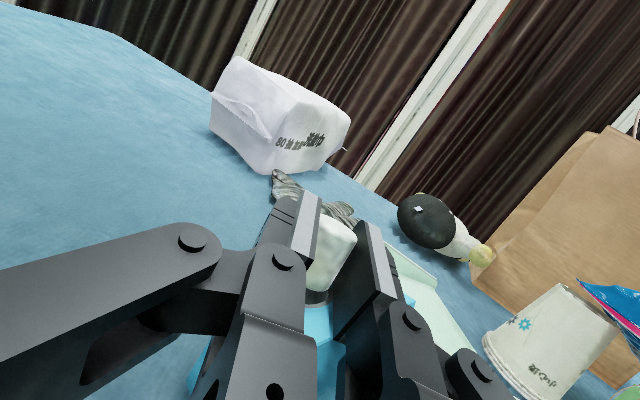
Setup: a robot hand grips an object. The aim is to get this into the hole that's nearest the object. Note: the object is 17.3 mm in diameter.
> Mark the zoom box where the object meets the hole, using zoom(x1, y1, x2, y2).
zoom(210, 190, 360, 340)
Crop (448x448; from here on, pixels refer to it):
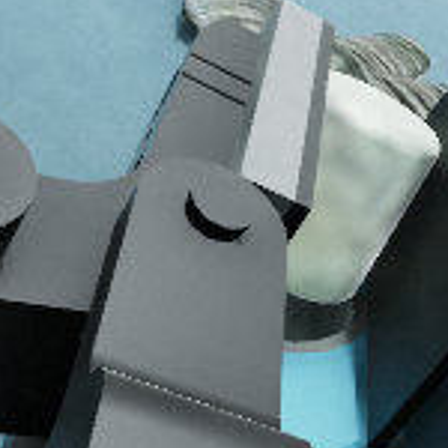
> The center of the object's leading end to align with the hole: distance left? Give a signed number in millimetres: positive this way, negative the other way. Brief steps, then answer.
Leading end at [288, 258], hole at [280, 297]
Gap along the axis ≈ 5.5 mm
Pushed straight in, it lands at [280, 299]
Its miss has a component of 1.1 px right
Scale that way ≈ 8.28 px/mm
Offset = 1.1 / 8.28 = 0.1 mm
Answer: +0.1
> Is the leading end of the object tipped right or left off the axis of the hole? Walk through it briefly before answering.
Leading end at [288, 258]
20 mm back along its center line: [371, 118]
If it were straight, that would be at [319, 101]
The difference has a component of 54.2 px right
At about 8.74 px/mm, that's 54.2 / 8.74 = 6.2 mm
Its tail end leans asin(6.2 / 20) = 18° that way, so its leading end points left
Answer: left
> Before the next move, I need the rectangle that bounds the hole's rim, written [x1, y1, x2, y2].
[205, 258, 353, 342]
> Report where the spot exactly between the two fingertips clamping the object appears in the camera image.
[350, 145]
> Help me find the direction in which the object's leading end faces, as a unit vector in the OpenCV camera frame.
[-0.48, 0.85, 0.19]
